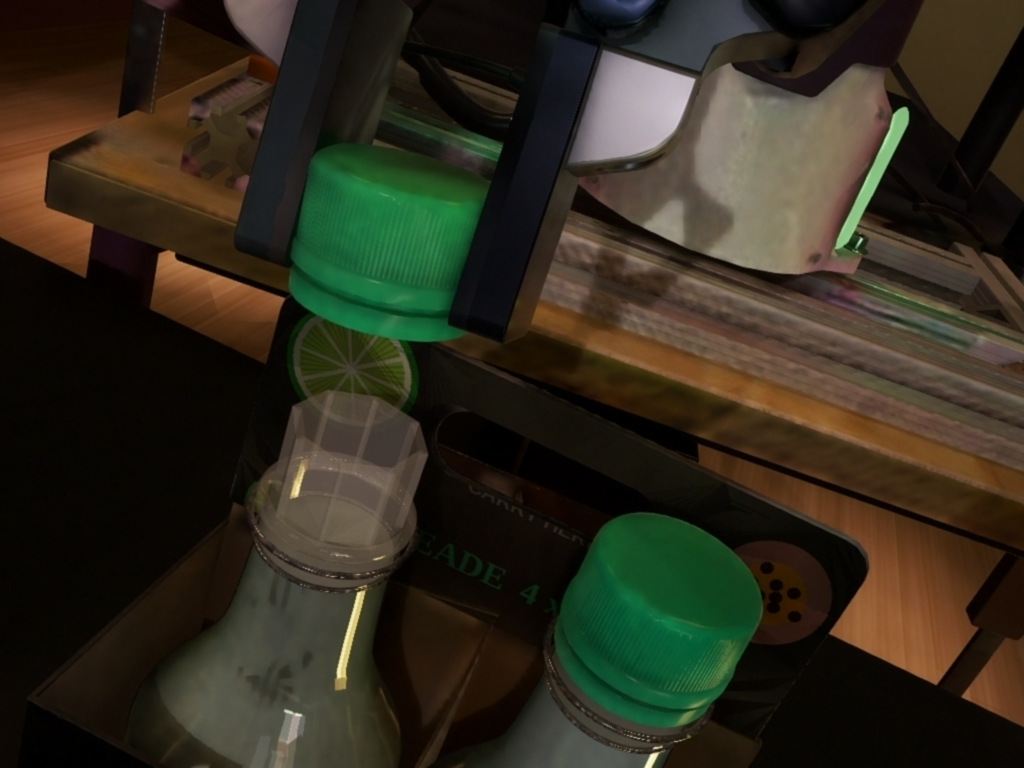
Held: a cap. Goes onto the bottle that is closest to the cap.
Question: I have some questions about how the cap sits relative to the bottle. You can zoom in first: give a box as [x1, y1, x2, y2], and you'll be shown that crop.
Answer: [60, 100, 620, 660]
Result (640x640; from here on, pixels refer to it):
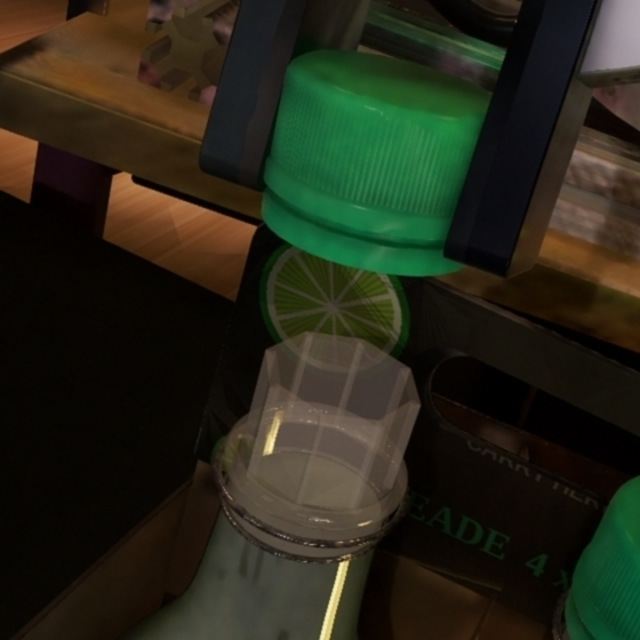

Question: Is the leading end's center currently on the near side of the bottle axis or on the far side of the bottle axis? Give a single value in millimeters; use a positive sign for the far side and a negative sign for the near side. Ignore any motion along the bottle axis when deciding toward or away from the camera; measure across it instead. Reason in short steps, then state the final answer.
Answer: Leading end at (368, 231), bottle at (343, 377)
Gap along the axis ≈ 22.9 mm
Pushed straight on, it lands at (322, 388)
Its miss has a component of 16.4 px to the near side
Scale that way ≈ 4.37 px/mm
Offset = 16.4 / 4.37 = 3.8 mm
Final answer: -3.8

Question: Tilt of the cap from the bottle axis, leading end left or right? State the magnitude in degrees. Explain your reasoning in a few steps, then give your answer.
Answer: Leading end at (368, 231)
10 mm back along its center line: (386, 150)
If it were straight, that would be at (391, 155)
The difference has a component of 5.7 px left
At about 8.96 px/mm, that's 5.7 / 8.96 = 0.6 mm
Its upper end leans asin(0.6 / 10) = 3° that way, so its leading end points right
Final answer: 3° right

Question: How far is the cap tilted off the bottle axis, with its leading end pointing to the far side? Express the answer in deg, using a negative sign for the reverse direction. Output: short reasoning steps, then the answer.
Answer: Leading end at (368, 231)
10 mm back along its center line: (386, 150)
If it were straight, that would be at (391, 155)
The difference has a component of 3.7 px to the far side
At about 3.35 px/mm, that's 3.7 / 3.35 = 1.1 mm
Its upper end leans asin(1.1 / 10) = 6° that way, so its leading end points to the near side
Final answer: -6

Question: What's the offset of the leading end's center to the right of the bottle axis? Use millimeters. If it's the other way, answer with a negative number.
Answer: -2.1

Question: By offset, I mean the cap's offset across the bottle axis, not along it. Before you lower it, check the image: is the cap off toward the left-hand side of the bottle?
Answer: Yes

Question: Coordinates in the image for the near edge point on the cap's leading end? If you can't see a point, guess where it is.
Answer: (355, 269)

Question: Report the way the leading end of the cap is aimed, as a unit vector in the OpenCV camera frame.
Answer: [-0.25, 0.89, 0.38]

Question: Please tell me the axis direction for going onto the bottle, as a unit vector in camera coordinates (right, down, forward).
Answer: [-0.31, 0.83, 0.47]
